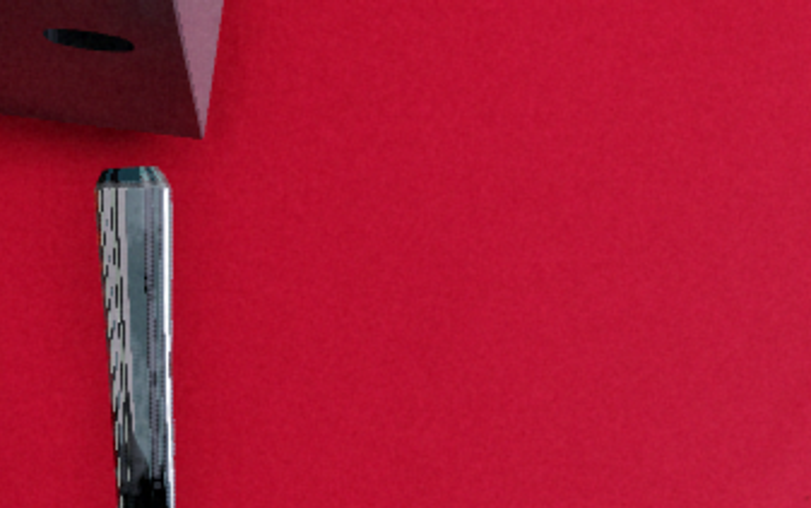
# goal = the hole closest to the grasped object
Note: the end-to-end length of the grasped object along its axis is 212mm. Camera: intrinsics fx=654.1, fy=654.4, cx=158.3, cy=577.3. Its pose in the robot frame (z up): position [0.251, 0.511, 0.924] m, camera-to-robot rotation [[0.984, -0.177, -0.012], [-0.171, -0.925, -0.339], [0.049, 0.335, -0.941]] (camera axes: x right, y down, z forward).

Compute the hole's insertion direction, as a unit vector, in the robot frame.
[0.31, 0.95, 0.00]
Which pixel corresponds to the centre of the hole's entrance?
(88, 40)
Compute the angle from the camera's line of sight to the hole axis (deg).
71°
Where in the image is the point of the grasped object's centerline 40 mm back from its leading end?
(140, 464)
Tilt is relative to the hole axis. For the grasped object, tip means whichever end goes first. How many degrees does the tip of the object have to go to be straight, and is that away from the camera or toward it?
3°, away from the camera
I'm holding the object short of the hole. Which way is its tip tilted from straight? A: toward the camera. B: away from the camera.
A
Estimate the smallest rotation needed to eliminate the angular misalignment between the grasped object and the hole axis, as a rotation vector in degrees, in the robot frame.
[-3, 1, -10]
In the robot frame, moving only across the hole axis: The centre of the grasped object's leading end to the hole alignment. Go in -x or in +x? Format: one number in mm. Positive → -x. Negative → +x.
6.7
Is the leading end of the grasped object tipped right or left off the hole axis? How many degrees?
left, 10°
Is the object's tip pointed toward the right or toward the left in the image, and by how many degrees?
Toward the left, 10°
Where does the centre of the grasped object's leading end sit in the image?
(131, 169)
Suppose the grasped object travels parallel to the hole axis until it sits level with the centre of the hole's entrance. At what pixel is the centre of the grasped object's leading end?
(144, 57)
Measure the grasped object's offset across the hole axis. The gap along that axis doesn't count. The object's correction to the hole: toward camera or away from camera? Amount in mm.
Toward camera, 1.4 mm.
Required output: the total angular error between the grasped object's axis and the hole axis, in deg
10°
